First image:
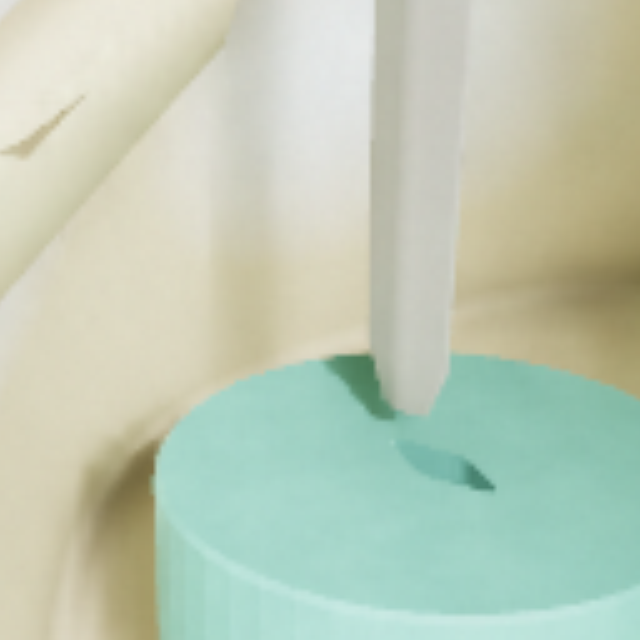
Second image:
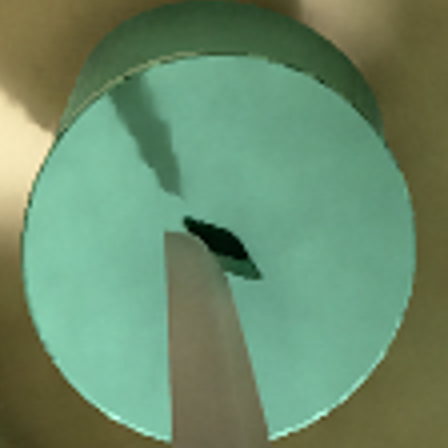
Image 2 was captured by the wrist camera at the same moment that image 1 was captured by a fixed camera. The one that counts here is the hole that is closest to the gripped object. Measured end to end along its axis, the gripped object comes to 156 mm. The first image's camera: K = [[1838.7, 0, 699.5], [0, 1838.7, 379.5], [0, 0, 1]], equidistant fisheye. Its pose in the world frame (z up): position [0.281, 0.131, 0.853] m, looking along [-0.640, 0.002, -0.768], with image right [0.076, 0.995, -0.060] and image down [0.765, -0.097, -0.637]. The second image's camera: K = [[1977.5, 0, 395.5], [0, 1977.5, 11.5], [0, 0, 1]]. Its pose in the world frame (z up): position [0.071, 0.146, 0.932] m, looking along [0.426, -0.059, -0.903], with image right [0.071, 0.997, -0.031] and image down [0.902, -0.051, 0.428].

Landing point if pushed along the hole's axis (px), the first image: (402, 454)
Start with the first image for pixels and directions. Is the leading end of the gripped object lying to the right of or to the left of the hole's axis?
Left
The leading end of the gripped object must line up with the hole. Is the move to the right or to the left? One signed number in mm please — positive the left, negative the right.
-3.2
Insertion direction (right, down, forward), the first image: [-0.11, 0.91, 0.40]
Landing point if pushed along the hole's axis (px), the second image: (192, 240)
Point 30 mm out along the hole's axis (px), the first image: (467, 99)
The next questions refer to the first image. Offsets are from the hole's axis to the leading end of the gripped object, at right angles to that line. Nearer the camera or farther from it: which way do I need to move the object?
Nearer the camera.
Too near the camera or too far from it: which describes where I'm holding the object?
Too far from it.
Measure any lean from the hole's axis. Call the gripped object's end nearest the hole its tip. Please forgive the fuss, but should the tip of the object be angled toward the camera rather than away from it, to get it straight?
Yes
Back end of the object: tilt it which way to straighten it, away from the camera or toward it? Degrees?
Away from the camera, 8°
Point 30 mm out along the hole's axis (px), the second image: (237, 279)
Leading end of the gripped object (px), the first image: (404, 407)
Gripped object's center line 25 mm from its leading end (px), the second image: (200, 303)
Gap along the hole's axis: 4.2 mm
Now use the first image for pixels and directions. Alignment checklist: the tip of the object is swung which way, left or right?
right
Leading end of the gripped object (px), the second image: (193, 243)
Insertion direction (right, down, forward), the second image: [-0.14, 0.02, 0.99]
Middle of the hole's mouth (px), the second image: (221, 249)
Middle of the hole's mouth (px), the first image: (442, 465)
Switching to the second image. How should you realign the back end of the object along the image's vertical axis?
Tilt it up
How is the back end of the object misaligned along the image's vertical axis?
Tilted down
